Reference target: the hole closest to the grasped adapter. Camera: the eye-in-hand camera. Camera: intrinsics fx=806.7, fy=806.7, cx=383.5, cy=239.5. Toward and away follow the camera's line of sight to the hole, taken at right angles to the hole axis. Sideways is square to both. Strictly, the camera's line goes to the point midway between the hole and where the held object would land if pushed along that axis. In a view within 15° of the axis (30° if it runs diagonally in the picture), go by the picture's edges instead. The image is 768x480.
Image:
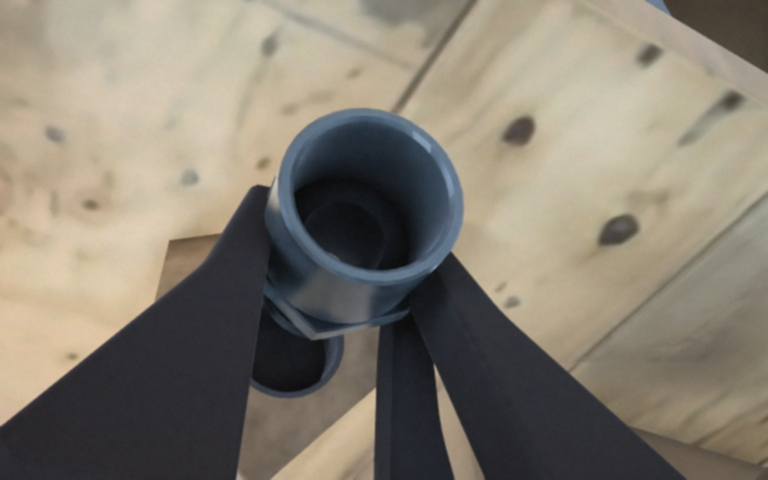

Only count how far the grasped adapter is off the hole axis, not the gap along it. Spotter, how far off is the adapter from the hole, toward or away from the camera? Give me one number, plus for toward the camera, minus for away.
-1.8 mm
